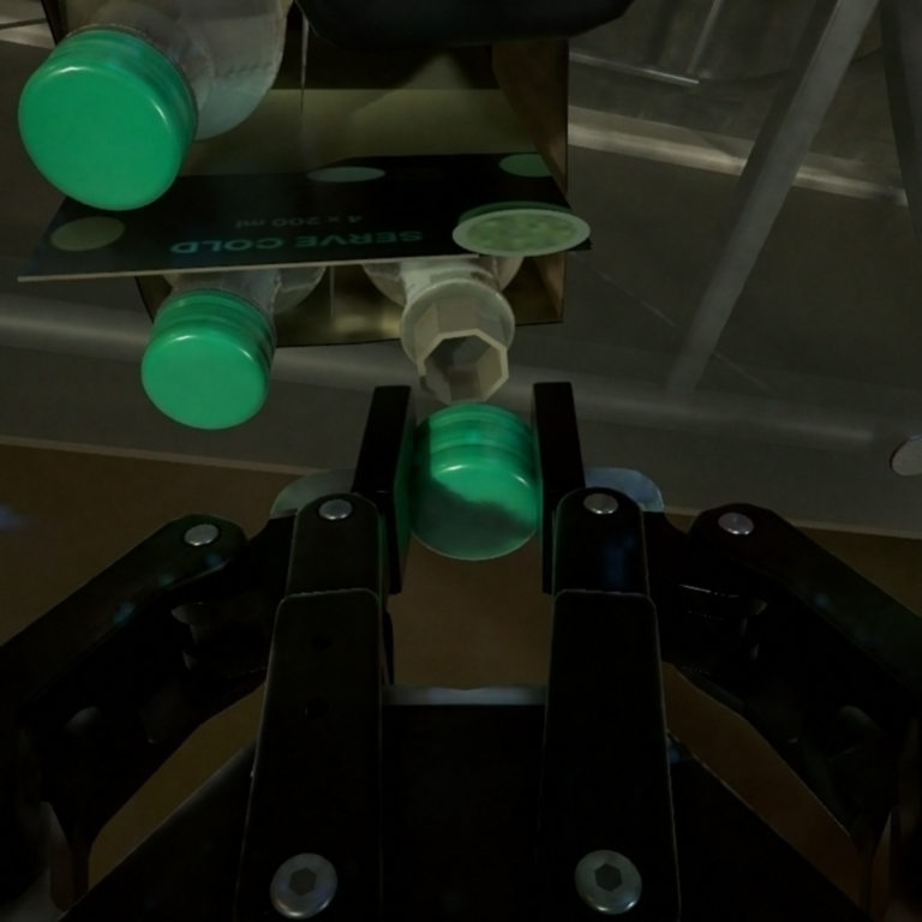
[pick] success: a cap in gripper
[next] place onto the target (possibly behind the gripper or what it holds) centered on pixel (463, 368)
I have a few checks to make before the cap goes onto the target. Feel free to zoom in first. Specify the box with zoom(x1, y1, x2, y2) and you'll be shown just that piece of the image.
zoom(330, 280, 600, 550)
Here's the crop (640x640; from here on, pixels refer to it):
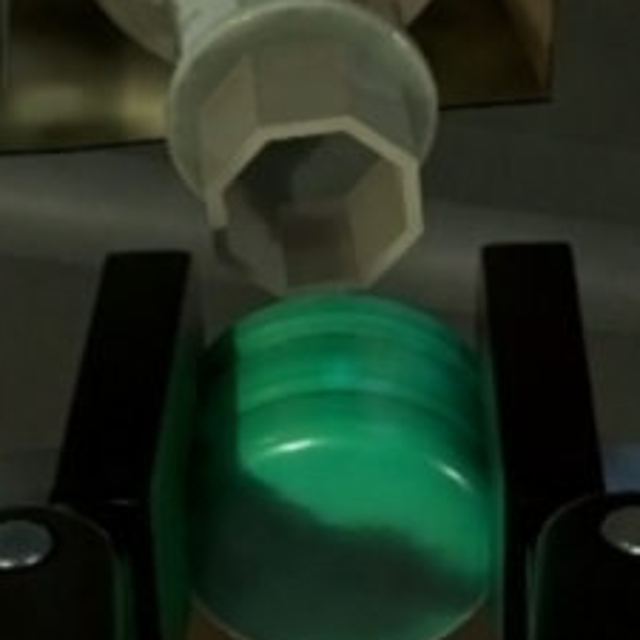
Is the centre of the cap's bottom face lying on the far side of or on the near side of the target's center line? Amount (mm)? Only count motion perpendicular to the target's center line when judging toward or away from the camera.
far side, 3 mm
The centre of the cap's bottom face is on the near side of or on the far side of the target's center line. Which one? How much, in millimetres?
far side, 3 mm
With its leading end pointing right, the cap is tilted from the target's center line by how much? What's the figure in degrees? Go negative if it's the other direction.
6
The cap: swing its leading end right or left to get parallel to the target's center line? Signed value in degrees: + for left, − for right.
6
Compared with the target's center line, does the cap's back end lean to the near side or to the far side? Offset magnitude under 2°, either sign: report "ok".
ok
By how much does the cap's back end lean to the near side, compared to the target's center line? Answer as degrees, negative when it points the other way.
1
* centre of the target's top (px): (315, 211)
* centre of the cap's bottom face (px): (338, 415)
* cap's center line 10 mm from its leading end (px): (338, 500)
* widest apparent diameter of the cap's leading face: 314 px
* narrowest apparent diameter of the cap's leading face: 237 px
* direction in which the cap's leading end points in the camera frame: [0.01, -0.66, 0.75]
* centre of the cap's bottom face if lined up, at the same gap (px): (343, 387)
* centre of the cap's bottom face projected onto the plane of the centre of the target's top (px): (311, 238)
